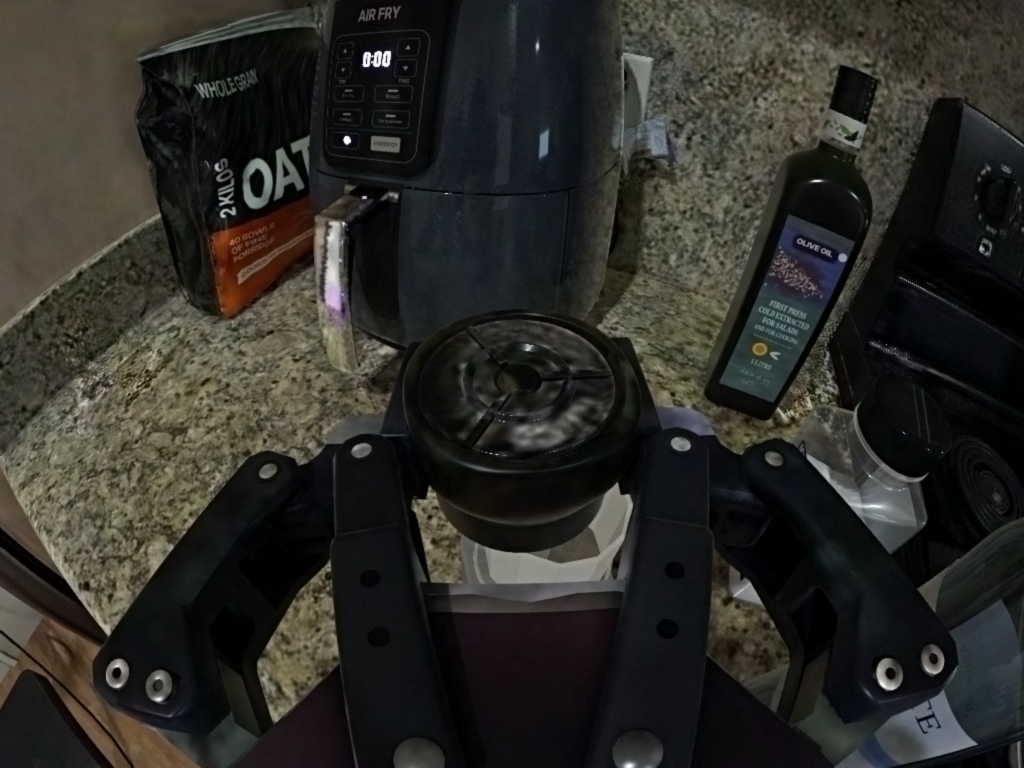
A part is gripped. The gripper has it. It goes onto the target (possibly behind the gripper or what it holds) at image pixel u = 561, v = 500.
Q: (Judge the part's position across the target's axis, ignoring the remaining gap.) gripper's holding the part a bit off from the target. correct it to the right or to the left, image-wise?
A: to the right
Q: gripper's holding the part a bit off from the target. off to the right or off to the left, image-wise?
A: to the left
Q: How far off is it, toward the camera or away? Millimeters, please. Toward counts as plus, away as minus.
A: -1.5 mm
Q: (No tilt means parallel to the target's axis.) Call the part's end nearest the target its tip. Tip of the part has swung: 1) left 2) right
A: 2
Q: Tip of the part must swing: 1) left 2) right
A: 1
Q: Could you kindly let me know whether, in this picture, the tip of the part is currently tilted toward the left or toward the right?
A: The tip is tilted toward the right.
